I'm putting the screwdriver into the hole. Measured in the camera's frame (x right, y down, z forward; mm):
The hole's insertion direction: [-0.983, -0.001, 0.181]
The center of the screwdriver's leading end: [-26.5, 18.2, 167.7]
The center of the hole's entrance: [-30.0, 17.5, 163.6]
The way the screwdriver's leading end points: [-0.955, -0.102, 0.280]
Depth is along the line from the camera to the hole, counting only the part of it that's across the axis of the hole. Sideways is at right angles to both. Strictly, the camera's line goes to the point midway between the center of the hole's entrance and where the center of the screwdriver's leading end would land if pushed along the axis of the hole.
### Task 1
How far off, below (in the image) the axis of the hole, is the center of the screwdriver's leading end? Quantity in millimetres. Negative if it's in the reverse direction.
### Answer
0
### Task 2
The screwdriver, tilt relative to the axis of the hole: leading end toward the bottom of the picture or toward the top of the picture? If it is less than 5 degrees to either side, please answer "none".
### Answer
up
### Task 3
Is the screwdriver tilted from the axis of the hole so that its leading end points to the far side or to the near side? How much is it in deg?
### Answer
5 degrees to the far side
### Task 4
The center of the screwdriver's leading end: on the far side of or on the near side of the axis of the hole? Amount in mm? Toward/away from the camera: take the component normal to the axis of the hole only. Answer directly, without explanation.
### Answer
5 mm to the far side
